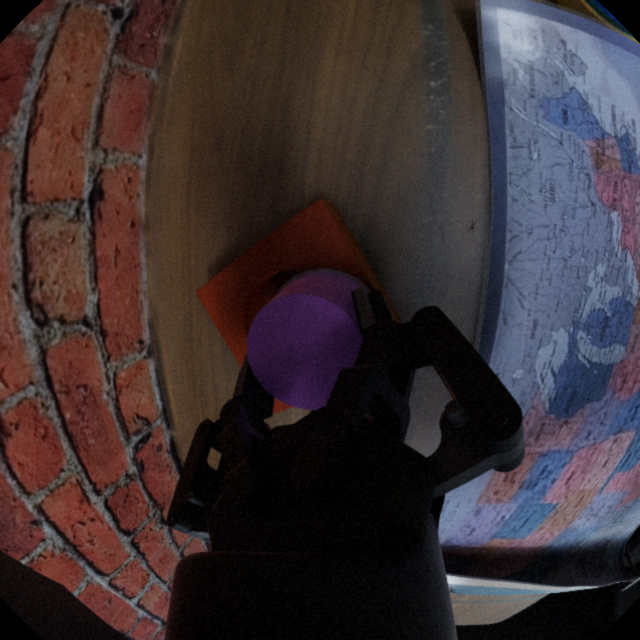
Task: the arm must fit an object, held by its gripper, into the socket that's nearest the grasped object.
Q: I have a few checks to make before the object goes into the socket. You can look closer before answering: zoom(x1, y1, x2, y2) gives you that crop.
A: zoom(230, 170, 510, 450)
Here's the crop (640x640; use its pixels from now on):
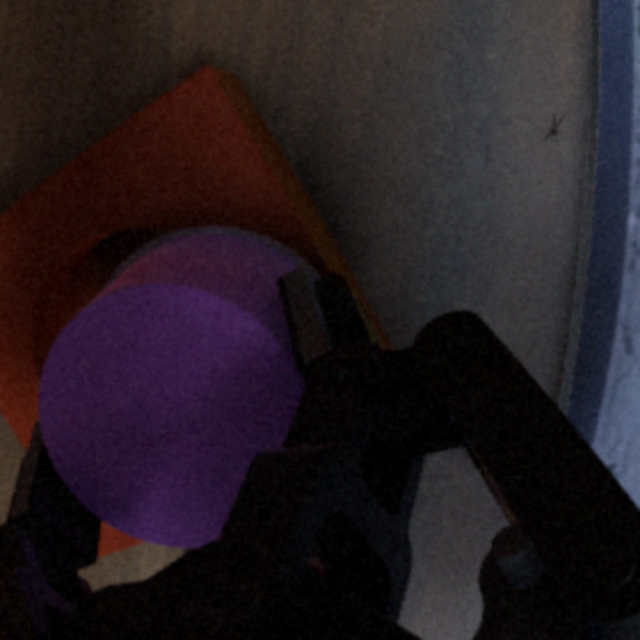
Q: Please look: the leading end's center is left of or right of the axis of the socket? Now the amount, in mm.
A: 24.5 mm right
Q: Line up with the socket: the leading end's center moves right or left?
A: left
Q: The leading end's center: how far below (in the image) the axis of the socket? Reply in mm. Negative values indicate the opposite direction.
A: -3.8
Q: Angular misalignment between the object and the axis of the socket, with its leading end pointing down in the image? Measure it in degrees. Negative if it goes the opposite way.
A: +4.4
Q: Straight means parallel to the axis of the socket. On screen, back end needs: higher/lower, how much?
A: Lower, 4.4°
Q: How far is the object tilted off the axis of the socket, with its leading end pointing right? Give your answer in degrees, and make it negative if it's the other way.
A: -4.2
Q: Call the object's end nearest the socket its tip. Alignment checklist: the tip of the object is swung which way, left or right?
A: left
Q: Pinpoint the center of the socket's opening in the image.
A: [142, 357]
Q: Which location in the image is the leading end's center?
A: [216, 359]
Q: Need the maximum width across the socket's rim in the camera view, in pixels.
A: 257
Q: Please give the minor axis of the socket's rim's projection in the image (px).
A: 224
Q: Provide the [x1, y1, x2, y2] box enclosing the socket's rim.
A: [31, 228, 270, 472]
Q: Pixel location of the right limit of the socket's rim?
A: [270, 371]
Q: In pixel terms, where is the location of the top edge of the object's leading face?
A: [219, 224]
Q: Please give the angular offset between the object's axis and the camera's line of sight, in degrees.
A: 19.2
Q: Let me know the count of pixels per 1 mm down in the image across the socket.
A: 3.1
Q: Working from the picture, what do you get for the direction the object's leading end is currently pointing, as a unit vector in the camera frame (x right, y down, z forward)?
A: [0.21, -0.24, 0.95]
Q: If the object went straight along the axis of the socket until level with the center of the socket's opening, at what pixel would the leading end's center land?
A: [221, 353]
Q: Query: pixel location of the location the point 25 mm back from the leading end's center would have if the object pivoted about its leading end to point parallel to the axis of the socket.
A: [189, 392]
